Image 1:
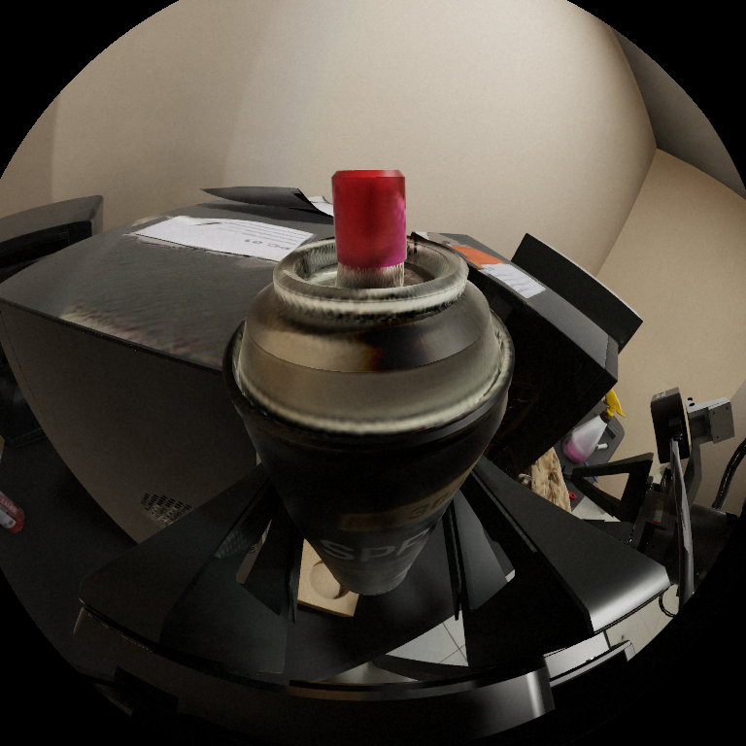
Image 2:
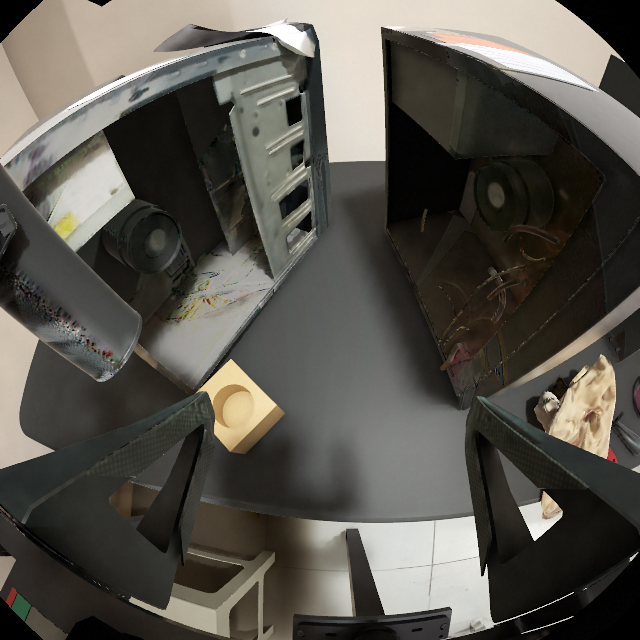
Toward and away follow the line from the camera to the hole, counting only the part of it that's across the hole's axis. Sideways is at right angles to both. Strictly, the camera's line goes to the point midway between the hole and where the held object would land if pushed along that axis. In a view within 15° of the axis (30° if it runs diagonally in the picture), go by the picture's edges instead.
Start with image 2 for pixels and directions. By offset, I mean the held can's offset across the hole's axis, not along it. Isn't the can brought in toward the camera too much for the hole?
No

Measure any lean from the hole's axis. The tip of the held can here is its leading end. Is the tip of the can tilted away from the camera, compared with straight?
No

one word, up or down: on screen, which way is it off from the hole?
down

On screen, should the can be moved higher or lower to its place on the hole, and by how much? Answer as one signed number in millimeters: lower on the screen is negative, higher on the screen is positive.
+11 mm

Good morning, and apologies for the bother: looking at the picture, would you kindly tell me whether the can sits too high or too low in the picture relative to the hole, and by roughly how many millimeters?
Too low, by 11 mm
